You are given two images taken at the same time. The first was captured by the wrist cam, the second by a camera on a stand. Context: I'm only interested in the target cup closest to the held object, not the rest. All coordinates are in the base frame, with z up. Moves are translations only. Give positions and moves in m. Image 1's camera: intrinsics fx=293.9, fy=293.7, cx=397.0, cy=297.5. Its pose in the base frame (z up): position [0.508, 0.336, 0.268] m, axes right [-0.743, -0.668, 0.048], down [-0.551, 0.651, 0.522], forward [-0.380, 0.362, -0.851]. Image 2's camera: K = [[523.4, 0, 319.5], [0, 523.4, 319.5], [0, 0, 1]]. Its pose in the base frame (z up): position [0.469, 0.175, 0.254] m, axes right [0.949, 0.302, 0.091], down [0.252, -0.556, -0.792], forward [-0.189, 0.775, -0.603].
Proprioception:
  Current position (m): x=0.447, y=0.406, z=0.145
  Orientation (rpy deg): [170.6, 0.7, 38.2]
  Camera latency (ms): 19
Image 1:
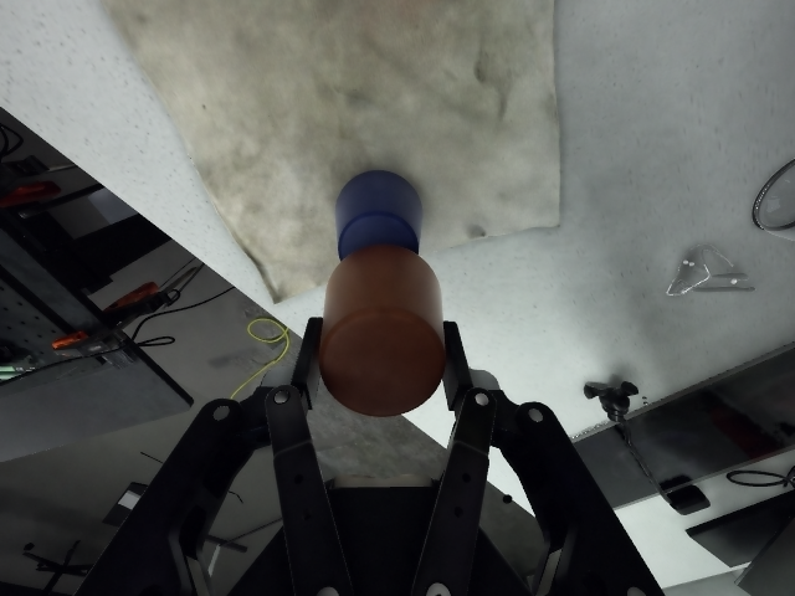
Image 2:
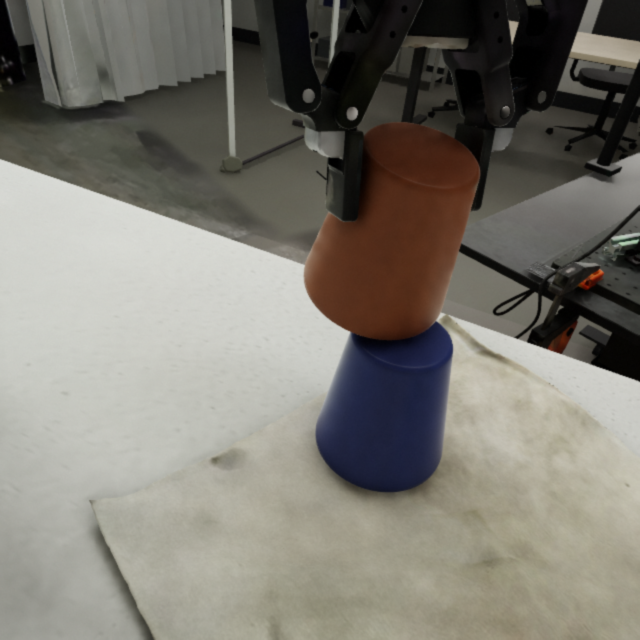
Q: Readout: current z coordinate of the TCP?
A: 0.145 m
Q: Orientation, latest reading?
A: [170.6, 0.7, 38.2]
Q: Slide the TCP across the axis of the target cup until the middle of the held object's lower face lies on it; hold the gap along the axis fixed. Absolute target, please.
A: x=0.470, y=0.385, z=0.145
